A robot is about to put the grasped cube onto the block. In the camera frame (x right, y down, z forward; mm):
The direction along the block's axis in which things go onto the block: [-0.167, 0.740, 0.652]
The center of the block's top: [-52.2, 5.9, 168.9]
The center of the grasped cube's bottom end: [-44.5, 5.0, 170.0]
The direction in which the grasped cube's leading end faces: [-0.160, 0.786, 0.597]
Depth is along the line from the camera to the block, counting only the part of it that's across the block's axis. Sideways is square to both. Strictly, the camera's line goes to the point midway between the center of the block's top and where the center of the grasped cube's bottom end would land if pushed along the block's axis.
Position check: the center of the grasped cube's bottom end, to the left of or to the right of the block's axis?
Right
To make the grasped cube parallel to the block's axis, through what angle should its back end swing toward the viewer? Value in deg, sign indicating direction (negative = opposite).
+4
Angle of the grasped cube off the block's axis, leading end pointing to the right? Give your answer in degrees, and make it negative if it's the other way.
-1
